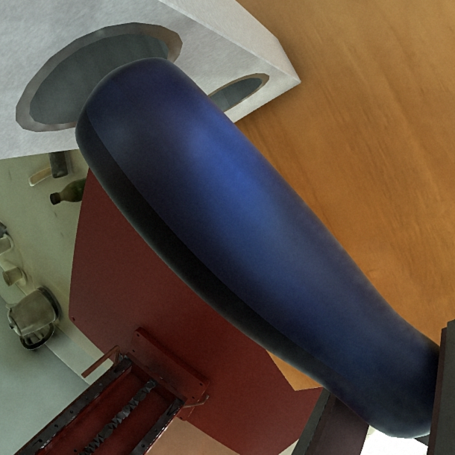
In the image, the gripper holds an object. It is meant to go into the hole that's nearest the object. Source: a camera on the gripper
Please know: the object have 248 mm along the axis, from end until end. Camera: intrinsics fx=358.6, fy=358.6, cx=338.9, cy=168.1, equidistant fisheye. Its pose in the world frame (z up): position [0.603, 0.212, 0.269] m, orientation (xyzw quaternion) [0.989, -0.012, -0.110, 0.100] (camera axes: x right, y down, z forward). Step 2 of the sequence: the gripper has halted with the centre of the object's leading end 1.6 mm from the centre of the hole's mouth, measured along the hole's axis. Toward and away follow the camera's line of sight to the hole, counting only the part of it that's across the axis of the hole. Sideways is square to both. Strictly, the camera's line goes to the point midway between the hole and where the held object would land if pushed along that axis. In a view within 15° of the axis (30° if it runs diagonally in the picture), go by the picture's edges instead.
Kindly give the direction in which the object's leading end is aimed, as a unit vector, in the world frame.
[-0.53, 0.81, 0.25]
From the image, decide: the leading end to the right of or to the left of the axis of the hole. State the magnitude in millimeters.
2.0 mm right
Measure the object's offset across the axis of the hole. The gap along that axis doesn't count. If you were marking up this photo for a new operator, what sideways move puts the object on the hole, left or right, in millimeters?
Left, 2.0 mm
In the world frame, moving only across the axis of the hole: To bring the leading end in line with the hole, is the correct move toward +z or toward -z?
+z
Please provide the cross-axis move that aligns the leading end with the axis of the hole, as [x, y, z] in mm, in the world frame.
[-1.9, -0.9, 0.7]
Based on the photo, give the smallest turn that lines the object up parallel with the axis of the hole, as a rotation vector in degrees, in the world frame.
[-13, -6, -7]
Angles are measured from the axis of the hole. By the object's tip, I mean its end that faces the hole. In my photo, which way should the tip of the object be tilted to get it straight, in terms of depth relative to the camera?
Away from the camera
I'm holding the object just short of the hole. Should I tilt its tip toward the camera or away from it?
Away from the camera.
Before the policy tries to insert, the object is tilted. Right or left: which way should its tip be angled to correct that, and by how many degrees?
Right, 15 degrees
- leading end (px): [109, 83]
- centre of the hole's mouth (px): [99, 83]
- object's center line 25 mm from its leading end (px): [179, 170]
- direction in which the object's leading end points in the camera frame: [-0.61, -0.74, -0.28]
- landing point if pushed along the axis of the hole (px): [106, 77]
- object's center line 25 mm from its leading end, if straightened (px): [155, 186]
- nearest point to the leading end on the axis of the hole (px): [101, 89]
